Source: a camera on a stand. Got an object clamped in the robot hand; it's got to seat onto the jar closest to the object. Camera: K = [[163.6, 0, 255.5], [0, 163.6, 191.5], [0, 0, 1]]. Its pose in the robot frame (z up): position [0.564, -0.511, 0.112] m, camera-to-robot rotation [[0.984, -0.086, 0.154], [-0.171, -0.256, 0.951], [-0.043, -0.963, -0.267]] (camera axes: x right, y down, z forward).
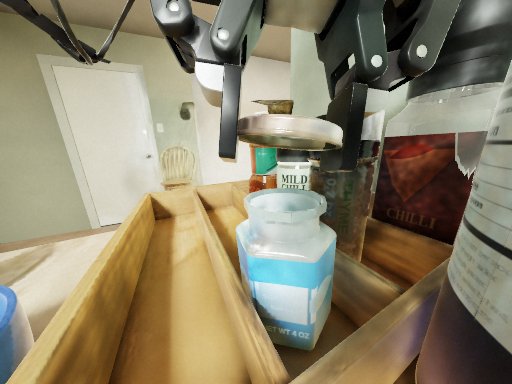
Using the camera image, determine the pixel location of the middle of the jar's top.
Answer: (283, 197)

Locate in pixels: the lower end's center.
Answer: (284, 144)

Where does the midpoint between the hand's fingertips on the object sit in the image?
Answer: (282, 170)

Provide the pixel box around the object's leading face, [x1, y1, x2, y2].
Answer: [233, 133, 341, 150]

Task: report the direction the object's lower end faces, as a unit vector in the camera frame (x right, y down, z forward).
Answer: [-0.11, 0.98, 0.18]

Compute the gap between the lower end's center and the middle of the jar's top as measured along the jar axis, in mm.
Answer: 27.4

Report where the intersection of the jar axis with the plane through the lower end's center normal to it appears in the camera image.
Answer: (283, 144)

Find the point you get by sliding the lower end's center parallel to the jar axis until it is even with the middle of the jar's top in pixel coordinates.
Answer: (284, 197)

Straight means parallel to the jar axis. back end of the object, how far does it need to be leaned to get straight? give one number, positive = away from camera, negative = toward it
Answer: -6°

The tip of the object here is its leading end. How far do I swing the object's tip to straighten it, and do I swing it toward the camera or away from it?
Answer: 6°, away from the camera

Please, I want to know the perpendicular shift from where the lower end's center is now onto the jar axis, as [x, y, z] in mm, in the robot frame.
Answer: [-0.4, 0.2, 0.0]

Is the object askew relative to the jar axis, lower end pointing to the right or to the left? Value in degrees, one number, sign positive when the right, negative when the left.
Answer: -8

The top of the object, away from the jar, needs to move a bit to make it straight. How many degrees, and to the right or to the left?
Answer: 8° to the left

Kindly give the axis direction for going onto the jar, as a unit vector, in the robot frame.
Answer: [0.00, 0.00, -1.00]

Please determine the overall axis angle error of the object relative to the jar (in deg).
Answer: 10
